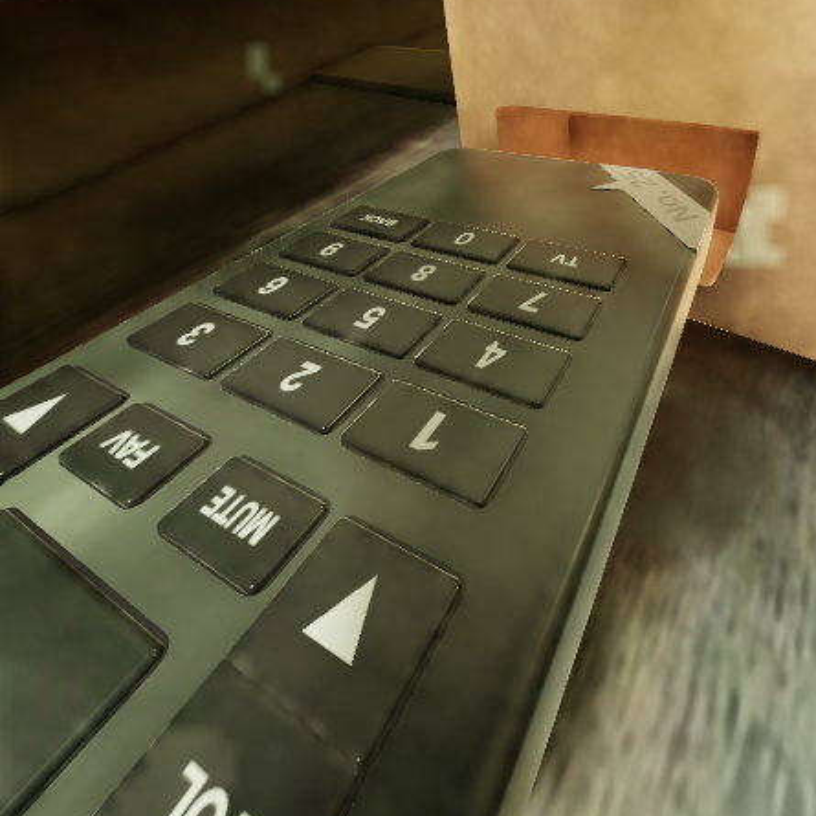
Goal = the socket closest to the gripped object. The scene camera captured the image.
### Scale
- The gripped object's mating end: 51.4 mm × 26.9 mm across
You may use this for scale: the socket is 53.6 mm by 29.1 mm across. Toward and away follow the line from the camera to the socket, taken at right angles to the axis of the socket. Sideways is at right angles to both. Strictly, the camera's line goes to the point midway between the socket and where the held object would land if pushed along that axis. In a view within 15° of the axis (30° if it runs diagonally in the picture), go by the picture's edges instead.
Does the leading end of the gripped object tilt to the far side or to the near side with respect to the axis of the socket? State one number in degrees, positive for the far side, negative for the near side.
3
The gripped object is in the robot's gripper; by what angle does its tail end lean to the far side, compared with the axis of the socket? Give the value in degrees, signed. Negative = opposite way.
-3
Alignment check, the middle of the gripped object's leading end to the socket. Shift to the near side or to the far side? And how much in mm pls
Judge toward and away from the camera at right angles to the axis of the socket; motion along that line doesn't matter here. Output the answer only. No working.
near side, 4 mm
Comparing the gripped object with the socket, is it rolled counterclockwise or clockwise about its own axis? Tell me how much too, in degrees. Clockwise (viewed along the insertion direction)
clockwise, 1°
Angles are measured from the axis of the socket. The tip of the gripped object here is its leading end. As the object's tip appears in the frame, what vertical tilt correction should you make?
Tip tilted down
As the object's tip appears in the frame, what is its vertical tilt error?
Tip tilted up
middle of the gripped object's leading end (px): (575, 223)
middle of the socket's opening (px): (603, 190)
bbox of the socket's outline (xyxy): [495, 105, 753, 284]
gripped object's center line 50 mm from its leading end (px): (373, 457)
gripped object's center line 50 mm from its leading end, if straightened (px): (303, 387)
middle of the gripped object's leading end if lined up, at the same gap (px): (584, 201)
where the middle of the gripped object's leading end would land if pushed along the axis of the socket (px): (594, 211)
